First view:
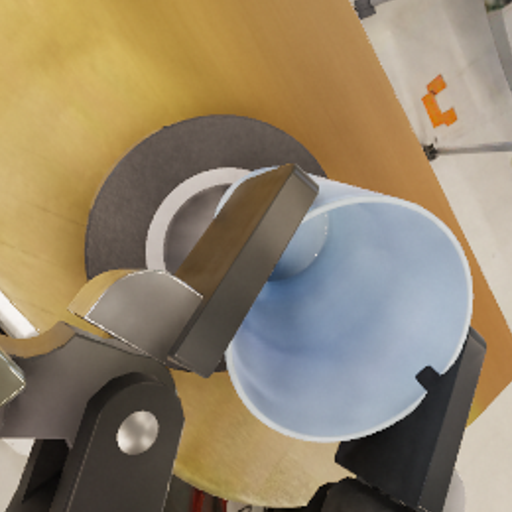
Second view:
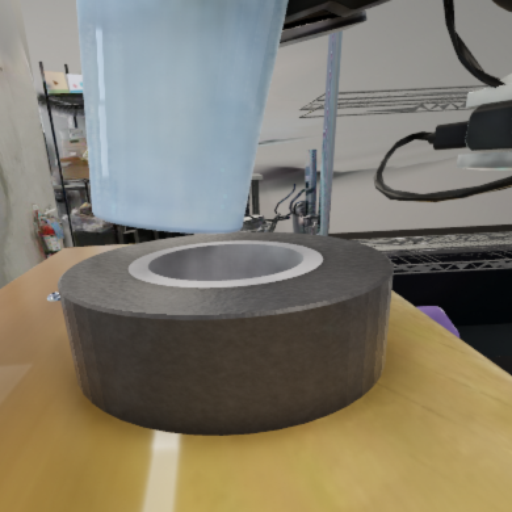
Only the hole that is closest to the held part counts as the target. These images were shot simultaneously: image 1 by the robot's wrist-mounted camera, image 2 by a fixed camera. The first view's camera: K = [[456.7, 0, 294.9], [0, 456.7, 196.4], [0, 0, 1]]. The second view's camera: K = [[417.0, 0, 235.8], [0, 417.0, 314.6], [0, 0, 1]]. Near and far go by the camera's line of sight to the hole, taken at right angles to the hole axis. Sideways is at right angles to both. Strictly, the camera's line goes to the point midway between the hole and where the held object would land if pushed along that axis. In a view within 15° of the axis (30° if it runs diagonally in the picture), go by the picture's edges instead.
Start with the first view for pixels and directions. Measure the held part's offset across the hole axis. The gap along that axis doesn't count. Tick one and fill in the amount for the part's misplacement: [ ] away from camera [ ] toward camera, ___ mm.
Away from camera, 5.6 mm

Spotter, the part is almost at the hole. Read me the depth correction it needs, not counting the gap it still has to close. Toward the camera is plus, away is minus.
+5.6 mm

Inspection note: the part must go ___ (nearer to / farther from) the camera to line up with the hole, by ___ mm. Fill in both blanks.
Nearer to, 5.6 mm

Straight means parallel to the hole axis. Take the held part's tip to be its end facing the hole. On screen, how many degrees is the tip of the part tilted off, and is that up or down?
9°, up

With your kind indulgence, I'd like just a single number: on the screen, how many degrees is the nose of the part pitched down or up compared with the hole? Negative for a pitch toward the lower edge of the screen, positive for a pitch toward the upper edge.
+9°

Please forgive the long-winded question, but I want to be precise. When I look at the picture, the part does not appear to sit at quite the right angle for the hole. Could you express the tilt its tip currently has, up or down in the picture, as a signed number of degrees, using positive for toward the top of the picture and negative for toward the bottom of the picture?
+9°

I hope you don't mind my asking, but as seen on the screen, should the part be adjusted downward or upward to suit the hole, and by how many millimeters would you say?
Downward, 13.0 mm

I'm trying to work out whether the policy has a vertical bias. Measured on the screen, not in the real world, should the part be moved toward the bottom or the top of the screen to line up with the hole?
Bottom

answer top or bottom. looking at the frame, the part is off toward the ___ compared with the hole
top

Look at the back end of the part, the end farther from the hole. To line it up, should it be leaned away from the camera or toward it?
Away
